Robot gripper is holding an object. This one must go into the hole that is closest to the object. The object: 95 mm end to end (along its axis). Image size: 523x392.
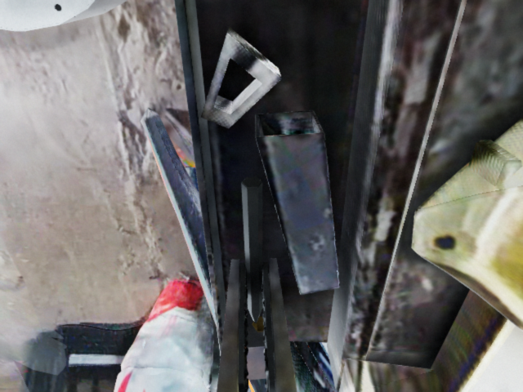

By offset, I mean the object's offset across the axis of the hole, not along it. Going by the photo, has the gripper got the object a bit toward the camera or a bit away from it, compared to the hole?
A bit toward the camera, 3.7 mm.
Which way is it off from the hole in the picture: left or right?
Left
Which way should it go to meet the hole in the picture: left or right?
Right
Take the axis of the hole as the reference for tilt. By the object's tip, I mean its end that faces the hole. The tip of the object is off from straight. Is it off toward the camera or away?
away
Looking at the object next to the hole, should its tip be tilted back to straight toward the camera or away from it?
Its tip should be tilted back toward the camera.
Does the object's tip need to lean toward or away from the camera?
It needs to lean toward the camera.
